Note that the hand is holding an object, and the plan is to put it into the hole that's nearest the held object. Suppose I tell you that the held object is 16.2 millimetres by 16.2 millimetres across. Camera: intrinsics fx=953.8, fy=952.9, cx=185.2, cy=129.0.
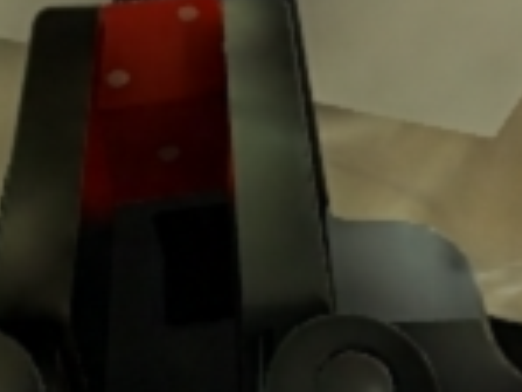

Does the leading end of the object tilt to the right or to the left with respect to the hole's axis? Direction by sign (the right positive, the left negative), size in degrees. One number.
-8

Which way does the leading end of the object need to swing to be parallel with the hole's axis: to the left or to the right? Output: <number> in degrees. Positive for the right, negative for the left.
8

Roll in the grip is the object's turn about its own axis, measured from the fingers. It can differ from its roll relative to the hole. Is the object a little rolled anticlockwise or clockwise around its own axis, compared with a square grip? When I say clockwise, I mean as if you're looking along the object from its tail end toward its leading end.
anticlockwise

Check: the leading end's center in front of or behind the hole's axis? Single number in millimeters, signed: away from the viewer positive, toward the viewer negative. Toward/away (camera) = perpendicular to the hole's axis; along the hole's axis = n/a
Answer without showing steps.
1.9

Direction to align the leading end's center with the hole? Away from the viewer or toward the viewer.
toward

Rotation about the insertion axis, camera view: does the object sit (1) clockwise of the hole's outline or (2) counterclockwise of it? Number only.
2

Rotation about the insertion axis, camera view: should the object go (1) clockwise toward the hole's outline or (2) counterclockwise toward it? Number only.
1
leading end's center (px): [162, 146]
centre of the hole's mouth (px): [217, 259]
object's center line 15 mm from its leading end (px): [154, 52]
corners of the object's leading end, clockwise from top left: [88, 106], [218, 88], [243, 190], [100, 211]
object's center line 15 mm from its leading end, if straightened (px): [133, 55]
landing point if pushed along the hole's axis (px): [196, 253]
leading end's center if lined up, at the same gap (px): [185, 152]
